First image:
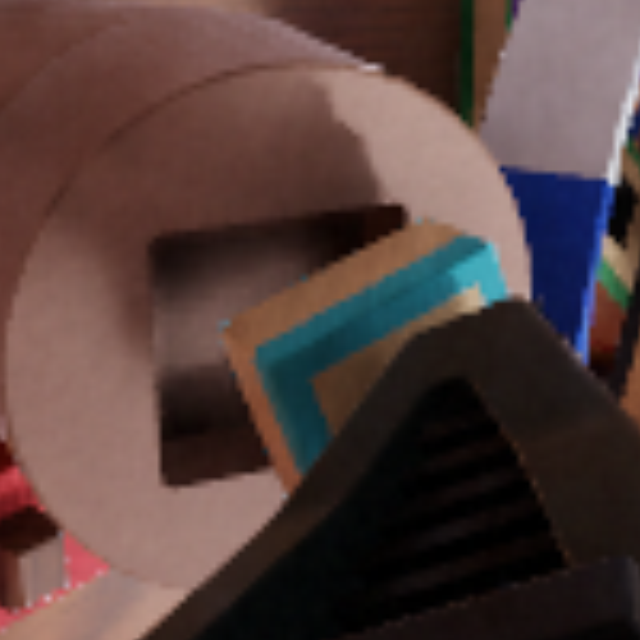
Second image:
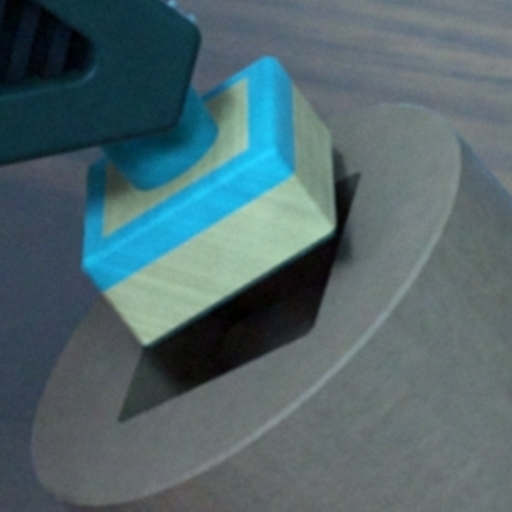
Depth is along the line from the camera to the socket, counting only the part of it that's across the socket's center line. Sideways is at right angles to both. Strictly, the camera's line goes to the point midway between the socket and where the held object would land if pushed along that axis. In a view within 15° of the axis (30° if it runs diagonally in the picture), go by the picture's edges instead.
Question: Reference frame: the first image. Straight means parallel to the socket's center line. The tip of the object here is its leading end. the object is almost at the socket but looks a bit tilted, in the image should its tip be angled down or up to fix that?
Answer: its tip should be angled up.
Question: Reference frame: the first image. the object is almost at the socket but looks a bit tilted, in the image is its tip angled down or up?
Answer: its tip is angled down.
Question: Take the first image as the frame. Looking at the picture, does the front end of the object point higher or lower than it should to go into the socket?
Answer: lower
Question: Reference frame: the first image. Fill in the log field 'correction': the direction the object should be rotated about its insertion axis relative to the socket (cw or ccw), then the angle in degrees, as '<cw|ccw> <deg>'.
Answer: cw 18
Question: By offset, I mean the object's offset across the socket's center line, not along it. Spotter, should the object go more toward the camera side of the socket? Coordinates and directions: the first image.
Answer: Yes
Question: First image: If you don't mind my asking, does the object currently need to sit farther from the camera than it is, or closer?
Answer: closer
